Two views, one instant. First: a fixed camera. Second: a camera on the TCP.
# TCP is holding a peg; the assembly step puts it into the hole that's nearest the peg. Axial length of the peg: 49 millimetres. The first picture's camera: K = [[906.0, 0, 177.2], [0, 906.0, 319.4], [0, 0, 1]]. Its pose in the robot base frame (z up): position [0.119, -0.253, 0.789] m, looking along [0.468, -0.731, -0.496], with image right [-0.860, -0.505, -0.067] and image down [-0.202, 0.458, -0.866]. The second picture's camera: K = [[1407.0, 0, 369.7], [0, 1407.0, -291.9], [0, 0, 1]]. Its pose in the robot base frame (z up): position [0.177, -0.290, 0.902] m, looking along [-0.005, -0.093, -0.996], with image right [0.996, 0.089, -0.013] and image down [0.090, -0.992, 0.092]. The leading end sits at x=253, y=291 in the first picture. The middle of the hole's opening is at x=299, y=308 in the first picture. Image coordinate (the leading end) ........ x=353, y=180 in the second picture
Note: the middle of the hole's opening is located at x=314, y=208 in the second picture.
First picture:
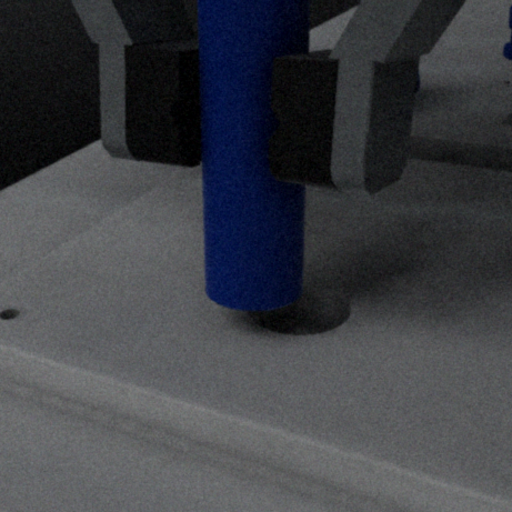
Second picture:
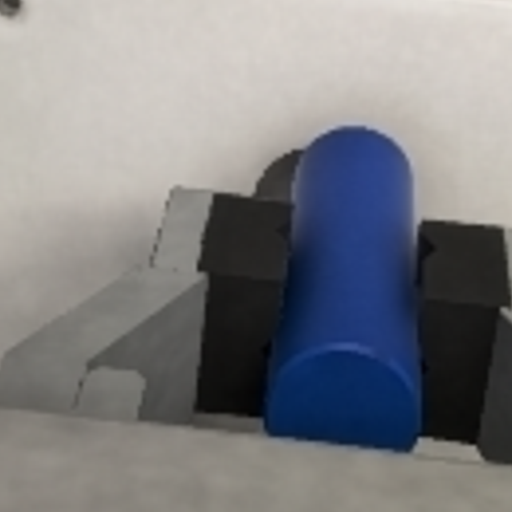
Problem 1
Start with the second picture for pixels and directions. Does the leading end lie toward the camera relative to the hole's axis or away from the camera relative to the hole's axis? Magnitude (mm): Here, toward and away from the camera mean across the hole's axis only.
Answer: Toward, 7.1 mm

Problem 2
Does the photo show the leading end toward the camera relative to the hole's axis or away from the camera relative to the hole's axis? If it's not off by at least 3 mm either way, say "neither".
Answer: Toward

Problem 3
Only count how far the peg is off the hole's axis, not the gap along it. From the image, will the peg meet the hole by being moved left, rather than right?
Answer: Yes

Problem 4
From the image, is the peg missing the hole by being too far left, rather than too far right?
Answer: No

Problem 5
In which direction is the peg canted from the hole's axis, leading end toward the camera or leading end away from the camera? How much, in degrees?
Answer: Toward, 3.8 degrees
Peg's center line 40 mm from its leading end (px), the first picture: x=253, y=42
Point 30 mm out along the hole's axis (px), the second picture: x=300, y=321
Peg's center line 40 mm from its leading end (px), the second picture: x=344, y=363
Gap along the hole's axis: 5.7 mm
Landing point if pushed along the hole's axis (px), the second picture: x=354, y=163
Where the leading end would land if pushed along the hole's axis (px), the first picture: x=254, y=321
